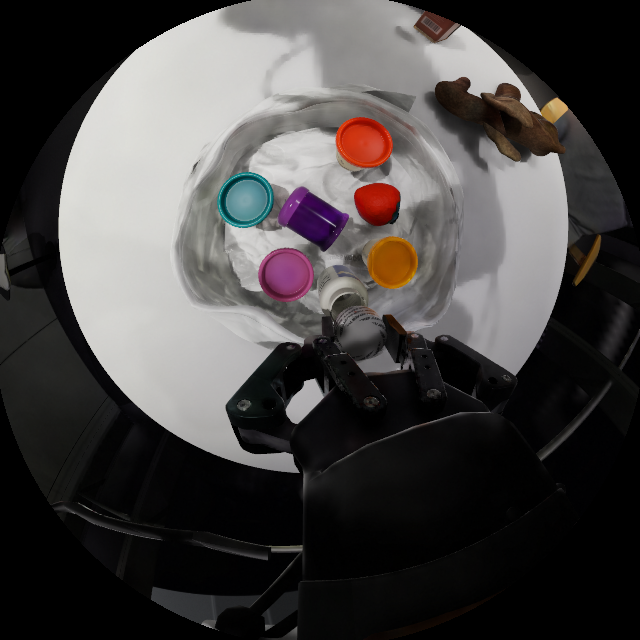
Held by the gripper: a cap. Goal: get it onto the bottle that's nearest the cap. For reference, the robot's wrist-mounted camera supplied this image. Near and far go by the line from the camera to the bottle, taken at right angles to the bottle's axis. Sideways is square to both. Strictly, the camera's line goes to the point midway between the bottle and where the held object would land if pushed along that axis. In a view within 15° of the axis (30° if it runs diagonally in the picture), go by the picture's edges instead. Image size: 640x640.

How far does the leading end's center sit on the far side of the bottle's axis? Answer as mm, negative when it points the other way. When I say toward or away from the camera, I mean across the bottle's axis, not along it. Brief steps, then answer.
Leading end at (356, 327), bottle at (349, 310)
Gap along the axis ≈ 19.3 mm
Pushed straight on, it lands at (352, 316)
Its miss has a component of 7.0 px away from the camera
Scale that way ≈ 1.05 px/mm
Offset = 7.0 / 1.05 = 6.7 mm
Answer: 6.7

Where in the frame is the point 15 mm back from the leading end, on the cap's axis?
(360, 337)

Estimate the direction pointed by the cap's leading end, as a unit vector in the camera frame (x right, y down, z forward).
[-0.03, -0.45, 0.89]

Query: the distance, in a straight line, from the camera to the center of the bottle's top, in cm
19.1 cm

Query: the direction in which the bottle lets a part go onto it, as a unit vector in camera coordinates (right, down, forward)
[-0.06, -0.43, 0.90]

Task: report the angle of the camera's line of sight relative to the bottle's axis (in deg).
26°
